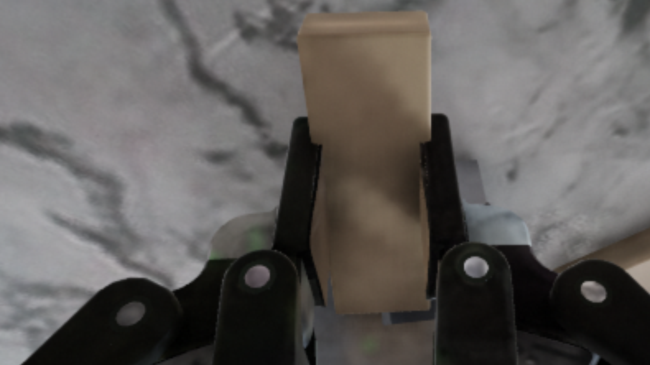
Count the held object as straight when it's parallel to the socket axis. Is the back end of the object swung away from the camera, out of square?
Yes
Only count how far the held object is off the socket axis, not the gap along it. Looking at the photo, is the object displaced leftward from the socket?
Yes
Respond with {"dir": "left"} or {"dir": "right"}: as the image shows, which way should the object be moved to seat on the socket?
{"dir": "right"}
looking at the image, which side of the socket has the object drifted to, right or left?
left
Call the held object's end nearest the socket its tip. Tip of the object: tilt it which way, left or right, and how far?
6.0° to the right
